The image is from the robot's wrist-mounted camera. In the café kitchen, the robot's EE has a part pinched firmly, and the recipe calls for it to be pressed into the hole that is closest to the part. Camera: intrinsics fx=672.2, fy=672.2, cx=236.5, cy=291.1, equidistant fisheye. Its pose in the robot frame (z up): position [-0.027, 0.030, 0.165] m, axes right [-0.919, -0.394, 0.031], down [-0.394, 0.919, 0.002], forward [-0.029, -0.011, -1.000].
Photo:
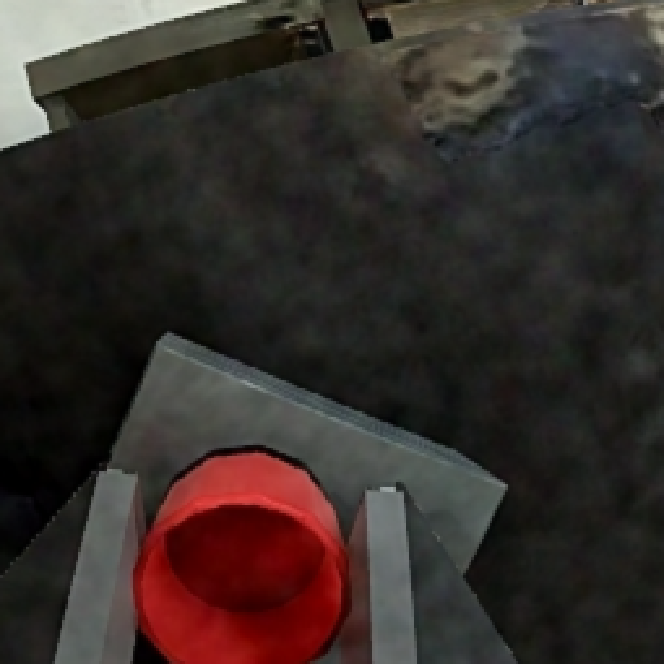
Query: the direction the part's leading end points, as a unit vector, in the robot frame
[-0.07, -0.01, -1.00]
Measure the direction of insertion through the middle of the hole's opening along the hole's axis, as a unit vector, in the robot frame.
[0.00, 0.00, -1.00]
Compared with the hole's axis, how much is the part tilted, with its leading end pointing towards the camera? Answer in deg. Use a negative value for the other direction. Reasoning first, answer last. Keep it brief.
If it were straight, the part would be seen about 21° from end-on
It's seen about 20° from end-on
Its back end leans 21 - 20 = 1° nearer to the camera, so its leading end points further from the camera
Answer: -1
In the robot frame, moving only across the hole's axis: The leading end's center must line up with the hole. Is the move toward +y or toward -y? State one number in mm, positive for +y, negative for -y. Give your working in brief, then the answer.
Move to the right ≈ 0.0 mm, along [-0.87, -0.50, 0.00]
Move further from the camera ≈ 0.0 mm, along [-0.50, 0.87, 0.00]
y: 0.0 × -0.5 + 0.0 × 0.87 = 0.0 mm
Answer: 0.0
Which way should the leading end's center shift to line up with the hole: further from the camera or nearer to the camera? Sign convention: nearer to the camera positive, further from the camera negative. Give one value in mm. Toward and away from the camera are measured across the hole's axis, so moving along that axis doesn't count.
0.0
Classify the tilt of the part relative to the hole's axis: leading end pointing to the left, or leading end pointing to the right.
Right
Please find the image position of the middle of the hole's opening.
(245, 531)
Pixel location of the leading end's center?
(246, 537)
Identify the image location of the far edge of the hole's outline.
(255, 611)
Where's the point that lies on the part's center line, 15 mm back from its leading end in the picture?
(244, 565)
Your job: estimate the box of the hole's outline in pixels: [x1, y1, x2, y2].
[154, 444, 335, 611]
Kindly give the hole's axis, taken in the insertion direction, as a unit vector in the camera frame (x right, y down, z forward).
[-0.03, 0.00, 1.00]
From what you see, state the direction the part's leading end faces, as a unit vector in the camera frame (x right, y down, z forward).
[0.04, 0.02, 1.00]
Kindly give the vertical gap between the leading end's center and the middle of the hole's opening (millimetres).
3.1 mm
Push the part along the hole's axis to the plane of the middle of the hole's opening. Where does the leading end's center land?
(245, 531)
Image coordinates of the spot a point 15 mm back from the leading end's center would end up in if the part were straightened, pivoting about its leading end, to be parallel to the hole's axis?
(250, 566)
